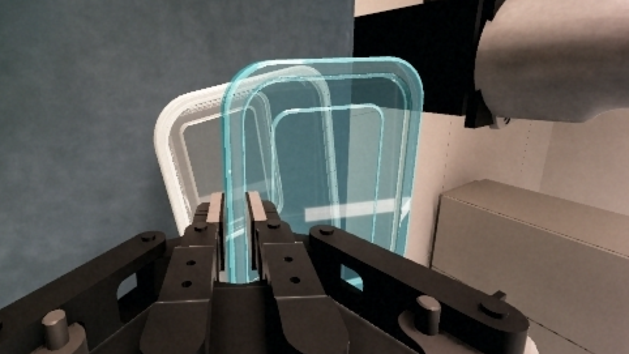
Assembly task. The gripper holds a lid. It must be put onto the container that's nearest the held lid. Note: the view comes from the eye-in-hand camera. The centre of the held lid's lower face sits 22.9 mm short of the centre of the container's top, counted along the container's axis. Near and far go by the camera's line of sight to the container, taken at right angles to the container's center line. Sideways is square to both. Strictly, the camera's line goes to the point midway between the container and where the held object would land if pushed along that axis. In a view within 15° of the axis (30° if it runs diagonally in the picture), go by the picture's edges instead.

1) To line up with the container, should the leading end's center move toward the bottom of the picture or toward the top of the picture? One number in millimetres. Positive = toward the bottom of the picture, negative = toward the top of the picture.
+19

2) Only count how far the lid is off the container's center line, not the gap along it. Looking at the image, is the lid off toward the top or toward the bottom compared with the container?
It's off toward the top of the image.

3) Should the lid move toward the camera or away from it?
toward

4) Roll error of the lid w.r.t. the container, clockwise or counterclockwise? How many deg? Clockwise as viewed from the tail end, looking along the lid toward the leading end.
Clockwise, 10°

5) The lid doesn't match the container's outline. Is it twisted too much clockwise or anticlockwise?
clockwise

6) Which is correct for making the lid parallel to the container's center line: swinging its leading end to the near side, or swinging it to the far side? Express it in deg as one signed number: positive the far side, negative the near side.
-9

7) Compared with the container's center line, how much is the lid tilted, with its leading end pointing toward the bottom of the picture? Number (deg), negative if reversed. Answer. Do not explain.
-6

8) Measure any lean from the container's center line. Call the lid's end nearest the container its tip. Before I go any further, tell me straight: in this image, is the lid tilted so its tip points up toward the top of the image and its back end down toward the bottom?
Yes

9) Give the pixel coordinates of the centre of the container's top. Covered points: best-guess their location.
(267, 194)

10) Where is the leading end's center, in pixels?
(321, 188)

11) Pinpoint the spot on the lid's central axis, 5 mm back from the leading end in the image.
(326, 191)

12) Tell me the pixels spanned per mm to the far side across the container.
1.2

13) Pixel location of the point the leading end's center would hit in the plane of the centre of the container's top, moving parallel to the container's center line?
(297, 176)

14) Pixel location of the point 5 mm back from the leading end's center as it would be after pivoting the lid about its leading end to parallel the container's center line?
(327, 191)
